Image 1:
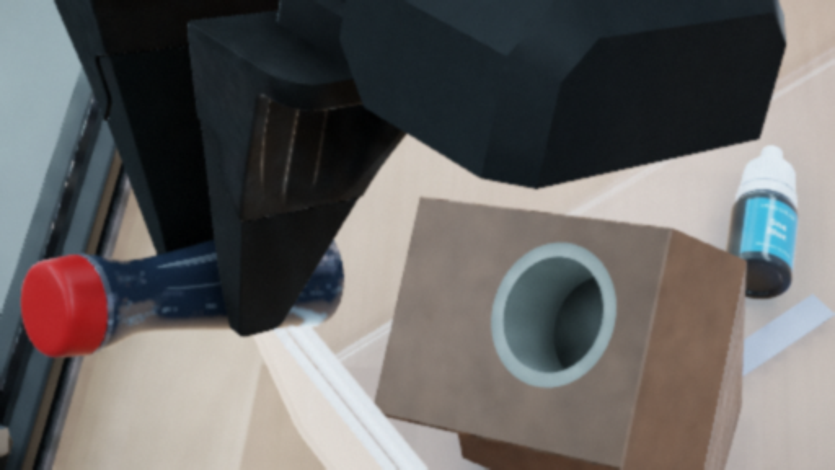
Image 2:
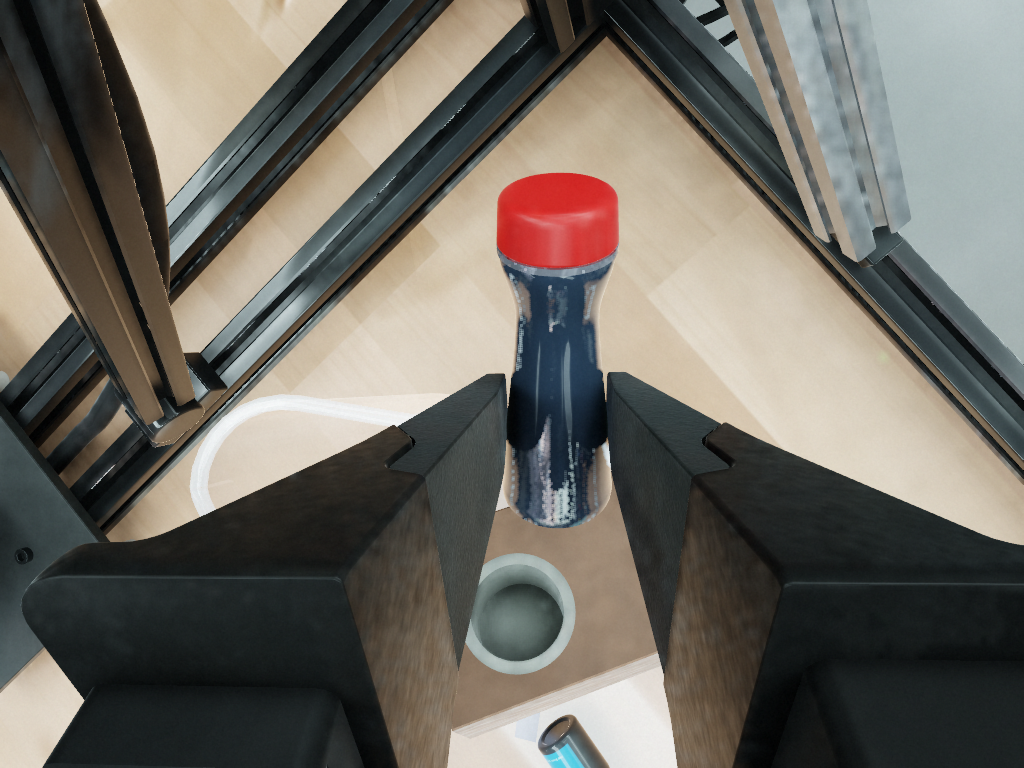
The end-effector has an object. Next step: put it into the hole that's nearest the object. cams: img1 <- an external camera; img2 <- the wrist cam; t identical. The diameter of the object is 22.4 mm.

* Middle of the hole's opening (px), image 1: (552, 314)
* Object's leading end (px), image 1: (311, 271)
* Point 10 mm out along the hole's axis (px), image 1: (528, 306)
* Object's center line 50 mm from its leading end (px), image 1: (104, 301)
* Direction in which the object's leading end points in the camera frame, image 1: [0.73, -0.10, 0.68]
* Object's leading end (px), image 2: (556, 487)
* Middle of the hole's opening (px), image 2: (516, 610)
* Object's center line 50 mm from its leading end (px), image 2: (557, 270)
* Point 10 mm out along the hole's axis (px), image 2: (514, 602)
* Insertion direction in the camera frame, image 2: [0.08, 0.53, 0.85]
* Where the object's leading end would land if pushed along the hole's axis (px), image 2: (560, 576)
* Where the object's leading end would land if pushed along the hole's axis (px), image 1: (493, 326)

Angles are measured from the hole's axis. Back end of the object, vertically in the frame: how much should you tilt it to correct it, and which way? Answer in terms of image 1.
19°, up

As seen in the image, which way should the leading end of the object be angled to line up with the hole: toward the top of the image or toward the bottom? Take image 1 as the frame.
bottom

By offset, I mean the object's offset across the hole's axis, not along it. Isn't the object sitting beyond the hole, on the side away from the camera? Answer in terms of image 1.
Yes

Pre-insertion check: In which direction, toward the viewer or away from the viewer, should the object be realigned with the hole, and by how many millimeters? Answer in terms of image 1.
Toward the viewer, 15 mm

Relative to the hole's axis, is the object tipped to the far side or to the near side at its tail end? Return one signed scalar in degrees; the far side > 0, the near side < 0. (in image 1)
6

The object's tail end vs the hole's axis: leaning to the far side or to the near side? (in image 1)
Far side

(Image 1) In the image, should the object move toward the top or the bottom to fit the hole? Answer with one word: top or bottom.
top

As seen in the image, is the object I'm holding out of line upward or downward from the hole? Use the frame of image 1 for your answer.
downward
